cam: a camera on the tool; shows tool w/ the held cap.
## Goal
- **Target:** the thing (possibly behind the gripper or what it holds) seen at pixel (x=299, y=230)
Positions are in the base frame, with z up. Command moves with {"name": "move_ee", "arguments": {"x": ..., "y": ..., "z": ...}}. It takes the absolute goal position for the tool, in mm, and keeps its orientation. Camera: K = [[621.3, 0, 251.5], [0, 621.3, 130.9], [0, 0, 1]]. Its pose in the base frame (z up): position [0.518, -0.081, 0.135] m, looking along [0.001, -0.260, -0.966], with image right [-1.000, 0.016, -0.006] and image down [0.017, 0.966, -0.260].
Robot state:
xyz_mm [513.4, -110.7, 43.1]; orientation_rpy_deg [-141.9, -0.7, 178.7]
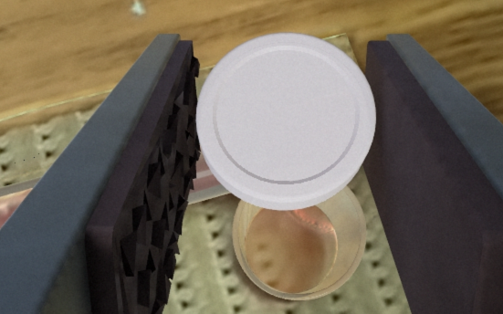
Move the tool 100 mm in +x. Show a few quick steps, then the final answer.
Now at [513.4, -110.7, 43.1]
Move by [100.0, 0.0, 0.0]
x: 513.4 + 100.0 = 613.4
y: -110.7 + 0.0 = -110.7
z: 43.1 + 0.0 = 43.1
So: {"name": "move_ee", "arguments": {"x": 613.4, "y": -110.7, "z": 43.1}}
